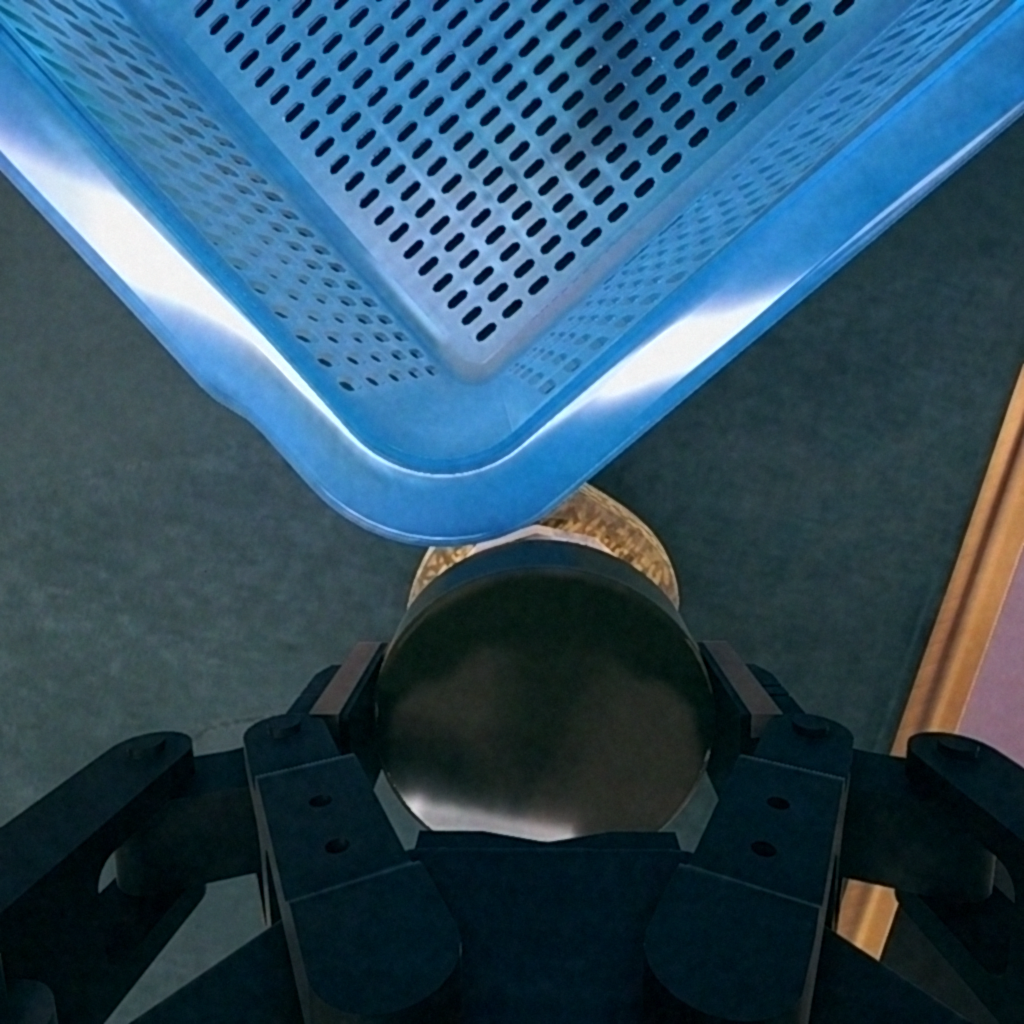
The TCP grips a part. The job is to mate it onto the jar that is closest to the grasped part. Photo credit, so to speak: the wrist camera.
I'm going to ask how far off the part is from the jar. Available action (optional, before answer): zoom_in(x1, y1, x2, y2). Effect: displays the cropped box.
zoom_in(160, 444, 740, 1024)
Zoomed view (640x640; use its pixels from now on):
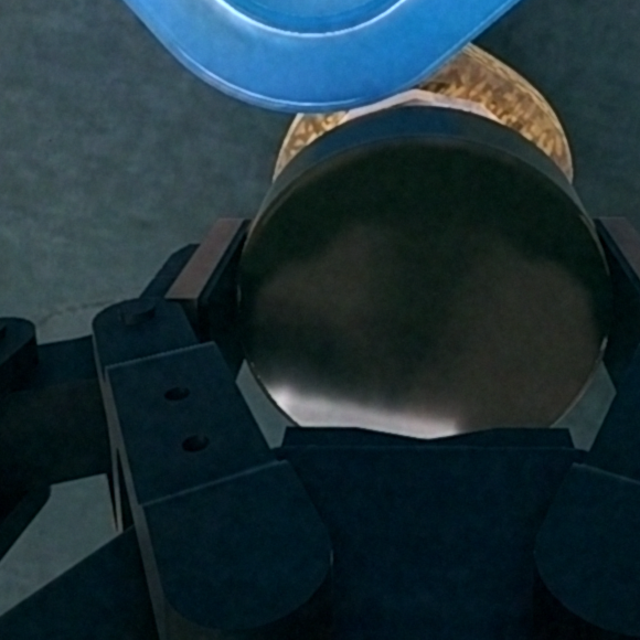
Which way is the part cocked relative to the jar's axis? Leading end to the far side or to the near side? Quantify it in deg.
9° to the near side
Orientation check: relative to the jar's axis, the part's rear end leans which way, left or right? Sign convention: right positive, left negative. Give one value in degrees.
0
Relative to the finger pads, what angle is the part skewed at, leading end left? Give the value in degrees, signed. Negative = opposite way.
0
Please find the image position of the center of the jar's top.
(421, 234)
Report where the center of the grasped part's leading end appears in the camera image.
(420, 263)
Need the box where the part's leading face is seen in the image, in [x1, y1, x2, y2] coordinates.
[252, 103, 590, 405]
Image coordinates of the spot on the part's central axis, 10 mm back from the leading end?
(421, 292)
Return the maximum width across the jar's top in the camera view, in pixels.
271
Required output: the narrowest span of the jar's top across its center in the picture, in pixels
261
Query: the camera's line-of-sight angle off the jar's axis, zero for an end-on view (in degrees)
18
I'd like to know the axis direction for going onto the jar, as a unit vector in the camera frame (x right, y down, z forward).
[0.04, -0.12, 0.99]
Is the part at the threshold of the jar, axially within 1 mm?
No
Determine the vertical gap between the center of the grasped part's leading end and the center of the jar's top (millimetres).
16.0
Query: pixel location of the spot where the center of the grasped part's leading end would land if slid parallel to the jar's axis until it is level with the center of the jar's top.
(420, 236)
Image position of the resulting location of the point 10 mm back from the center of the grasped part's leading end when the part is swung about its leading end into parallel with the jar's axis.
(421, 283)
